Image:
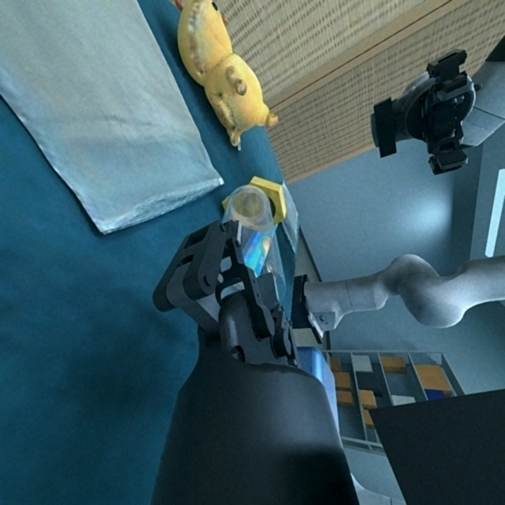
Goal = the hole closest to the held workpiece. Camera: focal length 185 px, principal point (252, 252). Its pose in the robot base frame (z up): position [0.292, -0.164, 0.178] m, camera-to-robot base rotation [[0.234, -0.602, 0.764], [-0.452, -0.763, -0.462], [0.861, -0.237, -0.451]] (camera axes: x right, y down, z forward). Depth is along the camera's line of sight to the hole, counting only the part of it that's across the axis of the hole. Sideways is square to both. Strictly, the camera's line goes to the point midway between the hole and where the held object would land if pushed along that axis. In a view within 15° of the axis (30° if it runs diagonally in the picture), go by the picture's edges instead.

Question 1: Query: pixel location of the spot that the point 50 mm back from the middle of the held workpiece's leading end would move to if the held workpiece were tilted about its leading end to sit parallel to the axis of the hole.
(239, 215)
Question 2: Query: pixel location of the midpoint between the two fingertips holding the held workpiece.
(249, 253)
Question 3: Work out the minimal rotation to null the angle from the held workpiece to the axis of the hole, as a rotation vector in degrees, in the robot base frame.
[0, -13, -6]
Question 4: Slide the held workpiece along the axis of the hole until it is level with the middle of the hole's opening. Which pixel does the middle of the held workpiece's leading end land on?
(249, 200)
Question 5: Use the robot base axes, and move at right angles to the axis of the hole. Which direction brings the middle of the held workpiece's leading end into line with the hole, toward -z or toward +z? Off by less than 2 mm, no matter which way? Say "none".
+z
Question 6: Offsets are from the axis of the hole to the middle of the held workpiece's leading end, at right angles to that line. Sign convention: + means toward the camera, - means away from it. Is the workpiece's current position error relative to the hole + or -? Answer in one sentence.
The error is +.
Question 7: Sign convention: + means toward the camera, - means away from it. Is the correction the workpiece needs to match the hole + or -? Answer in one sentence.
The correction is -.
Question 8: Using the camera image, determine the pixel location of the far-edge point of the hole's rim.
(250, 222)
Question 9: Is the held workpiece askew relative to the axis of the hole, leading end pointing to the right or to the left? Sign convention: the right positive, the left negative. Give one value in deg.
-12
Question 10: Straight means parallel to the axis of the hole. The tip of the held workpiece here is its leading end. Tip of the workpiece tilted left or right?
Left
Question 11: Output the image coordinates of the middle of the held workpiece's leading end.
(248, 202)
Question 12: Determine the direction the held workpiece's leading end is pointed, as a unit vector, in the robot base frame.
[0.97, 0.10, -0.22]
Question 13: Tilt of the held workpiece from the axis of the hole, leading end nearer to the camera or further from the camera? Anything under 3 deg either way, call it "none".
further
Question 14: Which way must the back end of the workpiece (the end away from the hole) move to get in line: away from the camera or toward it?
Away from the camera
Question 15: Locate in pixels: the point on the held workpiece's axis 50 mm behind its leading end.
(248, 216)
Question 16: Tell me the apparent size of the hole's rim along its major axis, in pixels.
35 px
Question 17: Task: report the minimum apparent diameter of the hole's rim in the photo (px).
32 px
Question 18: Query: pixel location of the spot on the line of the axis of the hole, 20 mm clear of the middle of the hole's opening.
(255, 215)
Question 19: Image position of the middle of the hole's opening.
(257, 209)
